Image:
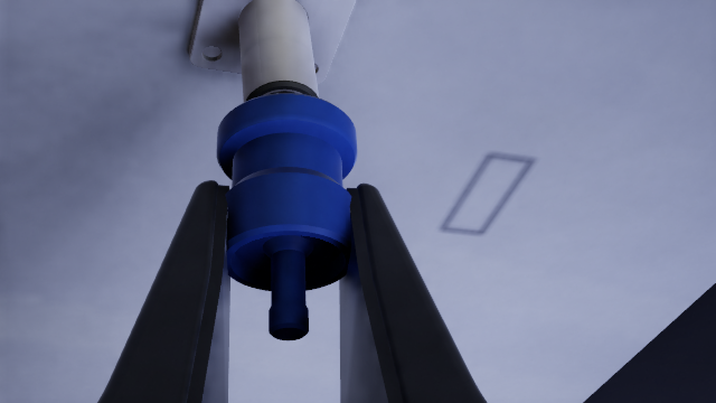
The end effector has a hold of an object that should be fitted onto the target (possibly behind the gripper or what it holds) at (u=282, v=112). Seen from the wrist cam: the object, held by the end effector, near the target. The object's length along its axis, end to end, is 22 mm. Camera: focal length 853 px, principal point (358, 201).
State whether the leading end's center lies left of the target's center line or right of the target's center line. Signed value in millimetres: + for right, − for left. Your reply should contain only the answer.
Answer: 0.2

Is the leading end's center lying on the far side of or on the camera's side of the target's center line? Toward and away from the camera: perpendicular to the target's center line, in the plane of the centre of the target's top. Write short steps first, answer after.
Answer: Leading end at (287, 134), target at (282, 112)
Gap along the axis ≈ 6.4 mm
Pushed straight on, it lands at (282, 90)
Its miss has a component of 21.9 px towards the camera
Scale that way ≈ 6.71 px/mm
Offset = 21.9 / 6.71 = 3.3 mm
Final answer: camera's side

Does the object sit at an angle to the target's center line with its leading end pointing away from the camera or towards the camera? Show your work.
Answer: If it were straight, the object would be seen about 47° from end-on
It's seen about 54° from end-on
Its tail end leans 54 - 47 = 7° away from the camera, so its leading end points towards the camera
Final answer: towards
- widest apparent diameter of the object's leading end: 138 px
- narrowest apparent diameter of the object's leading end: 83 px
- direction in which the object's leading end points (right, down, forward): [-0.05, -0.85, 0.53]
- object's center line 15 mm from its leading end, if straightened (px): (299, 254)
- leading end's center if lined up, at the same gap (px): (287, 155)
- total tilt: 8°
